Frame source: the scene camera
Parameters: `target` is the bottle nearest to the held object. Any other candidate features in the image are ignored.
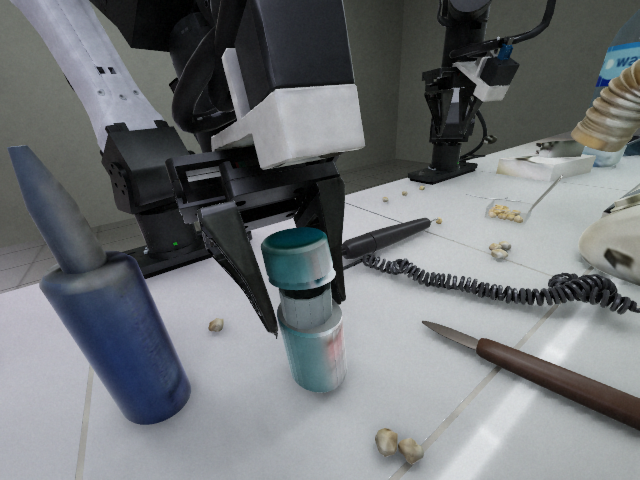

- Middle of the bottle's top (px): (304, 284)
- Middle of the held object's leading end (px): (301, 274)
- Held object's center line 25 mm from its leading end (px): (294, 234)
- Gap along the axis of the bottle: 4 mm
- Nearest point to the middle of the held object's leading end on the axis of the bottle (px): (304, 278)
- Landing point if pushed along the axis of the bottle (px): (302, 280)
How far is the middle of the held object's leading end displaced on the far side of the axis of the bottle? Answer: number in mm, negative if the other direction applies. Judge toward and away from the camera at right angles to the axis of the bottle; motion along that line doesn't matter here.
4
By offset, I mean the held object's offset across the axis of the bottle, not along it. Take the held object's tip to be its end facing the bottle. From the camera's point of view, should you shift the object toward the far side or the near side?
The near side
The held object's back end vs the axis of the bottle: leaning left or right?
Left
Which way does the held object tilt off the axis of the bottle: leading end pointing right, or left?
Right
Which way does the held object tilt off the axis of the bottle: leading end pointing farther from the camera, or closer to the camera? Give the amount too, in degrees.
Closer, 9.2 degrees
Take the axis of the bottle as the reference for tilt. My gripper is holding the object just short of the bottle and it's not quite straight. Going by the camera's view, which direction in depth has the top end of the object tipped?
Away from the camera
